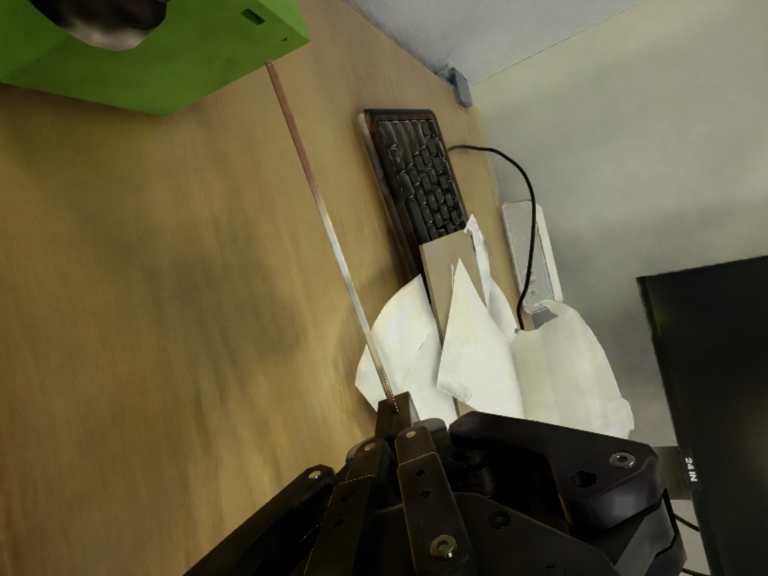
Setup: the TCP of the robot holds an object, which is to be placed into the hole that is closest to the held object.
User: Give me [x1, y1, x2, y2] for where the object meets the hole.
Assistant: [170, 0, 370, 200]
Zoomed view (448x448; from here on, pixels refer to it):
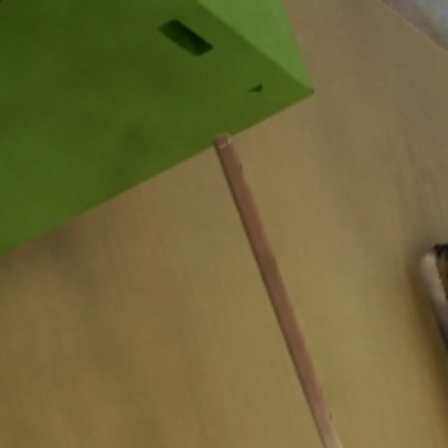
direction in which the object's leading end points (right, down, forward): [-0.33, -0.93, -0.15]
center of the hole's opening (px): (186,38)
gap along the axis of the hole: 14.9 mm
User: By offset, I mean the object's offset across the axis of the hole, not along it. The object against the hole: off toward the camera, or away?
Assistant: away
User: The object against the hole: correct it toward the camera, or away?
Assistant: toward the camera
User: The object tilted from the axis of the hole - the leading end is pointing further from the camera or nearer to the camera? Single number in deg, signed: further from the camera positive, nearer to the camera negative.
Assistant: -1
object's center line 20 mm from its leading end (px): (267,265)
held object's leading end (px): (222,143)
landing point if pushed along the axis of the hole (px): (188,49)
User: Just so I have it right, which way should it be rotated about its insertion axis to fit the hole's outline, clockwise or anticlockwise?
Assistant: Anticlockwise
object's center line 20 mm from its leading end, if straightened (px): (267,265)
